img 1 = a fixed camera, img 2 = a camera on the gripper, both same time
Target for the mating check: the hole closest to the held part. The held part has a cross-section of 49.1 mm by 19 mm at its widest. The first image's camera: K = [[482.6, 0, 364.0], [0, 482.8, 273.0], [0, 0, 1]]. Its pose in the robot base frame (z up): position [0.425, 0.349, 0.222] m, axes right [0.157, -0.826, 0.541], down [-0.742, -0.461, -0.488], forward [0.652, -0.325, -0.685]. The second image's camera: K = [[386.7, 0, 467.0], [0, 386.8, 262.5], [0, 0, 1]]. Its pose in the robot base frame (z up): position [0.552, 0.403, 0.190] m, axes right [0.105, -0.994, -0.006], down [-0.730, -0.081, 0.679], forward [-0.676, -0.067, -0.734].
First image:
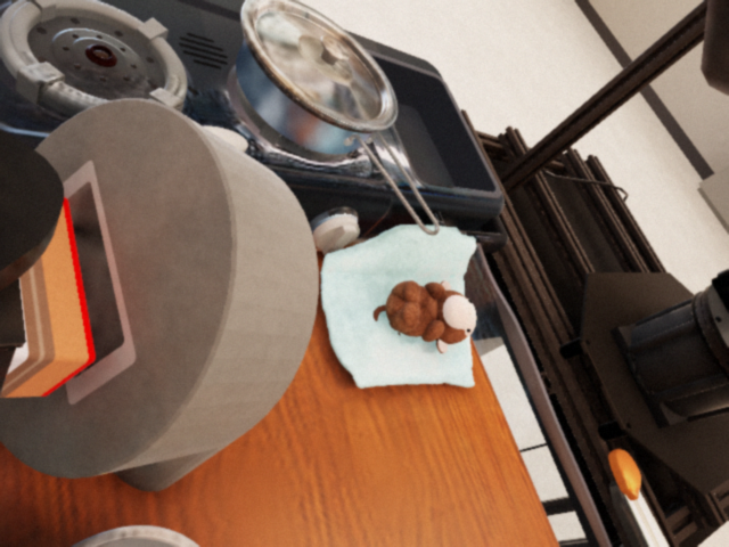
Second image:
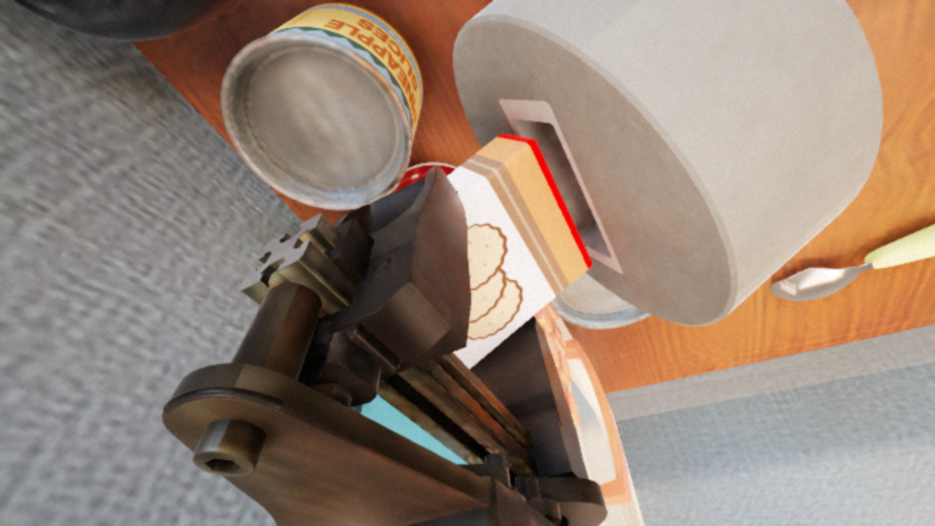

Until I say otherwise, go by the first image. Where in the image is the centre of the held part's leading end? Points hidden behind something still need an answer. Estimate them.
[59, 292]

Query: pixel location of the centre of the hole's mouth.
[81, 275]

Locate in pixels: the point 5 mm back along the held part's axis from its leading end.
[40, 289]

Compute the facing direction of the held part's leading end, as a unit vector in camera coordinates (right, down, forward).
[0.41, 0.20, 0.89]

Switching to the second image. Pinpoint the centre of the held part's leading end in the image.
[551, 201]

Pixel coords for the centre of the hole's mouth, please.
[565, 192]

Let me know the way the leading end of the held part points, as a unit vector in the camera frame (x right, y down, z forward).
[0.77, -0.63, 0.07]

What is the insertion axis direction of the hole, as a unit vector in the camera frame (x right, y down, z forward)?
[0.76, -0.65, 0.05]

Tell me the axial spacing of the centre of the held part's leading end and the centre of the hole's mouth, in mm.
3 mm

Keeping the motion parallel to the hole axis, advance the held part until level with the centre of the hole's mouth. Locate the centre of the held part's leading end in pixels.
[558, 195]

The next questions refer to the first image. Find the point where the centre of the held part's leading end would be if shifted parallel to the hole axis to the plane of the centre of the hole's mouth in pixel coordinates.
[70, 294]

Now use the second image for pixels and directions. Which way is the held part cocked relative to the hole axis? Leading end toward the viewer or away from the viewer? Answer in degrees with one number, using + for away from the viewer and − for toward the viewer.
1

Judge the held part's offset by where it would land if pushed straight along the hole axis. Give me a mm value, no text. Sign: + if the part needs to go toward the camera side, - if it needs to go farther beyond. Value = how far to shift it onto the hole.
6

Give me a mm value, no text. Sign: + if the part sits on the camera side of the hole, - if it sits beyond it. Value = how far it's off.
-6

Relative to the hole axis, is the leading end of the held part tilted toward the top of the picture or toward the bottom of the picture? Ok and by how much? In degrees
down, 1 degree
